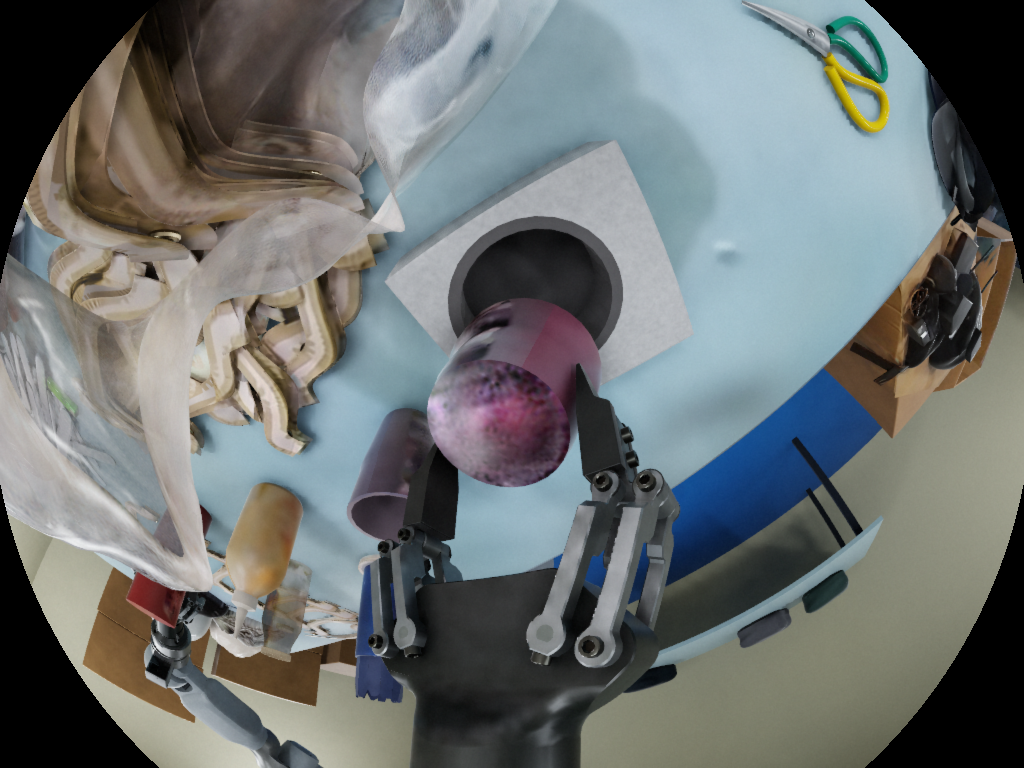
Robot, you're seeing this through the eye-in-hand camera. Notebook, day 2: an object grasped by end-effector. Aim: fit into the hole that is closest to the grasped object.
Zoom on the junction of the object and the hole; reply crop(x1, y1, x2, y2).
crop(310, 80, 720, 490)
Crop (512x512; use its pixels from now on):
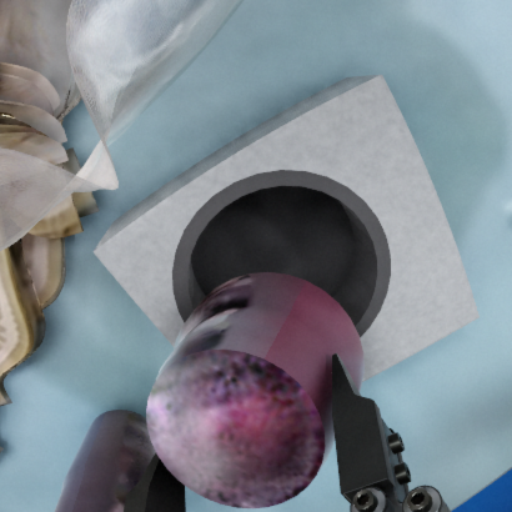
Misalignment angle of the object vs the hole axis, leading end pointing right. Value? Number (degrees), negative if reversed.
16
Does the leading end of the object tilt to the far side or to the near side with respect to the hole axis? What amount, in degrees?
far side, 15 deg
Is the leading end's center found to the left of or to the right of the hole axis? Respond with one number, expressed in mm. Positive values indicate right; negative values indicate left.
-16.6
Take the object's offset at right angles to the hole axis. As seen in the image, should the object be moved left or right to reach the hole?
Right
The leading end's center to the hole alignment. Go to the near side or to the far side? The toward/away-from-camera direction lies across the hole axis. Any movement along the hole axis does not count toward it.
near side
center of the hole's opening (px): (285, 280)
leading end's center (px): (270, 364)
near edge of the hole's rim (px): (259, 189)
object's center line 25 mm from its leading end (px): (257, 389)
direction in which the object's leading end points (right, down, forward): [0.25, -0.42, 0.87]
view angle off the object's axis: 26 deg
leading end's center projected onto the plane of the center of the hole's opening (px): (266, 345)
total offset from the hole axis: 33.8 mm
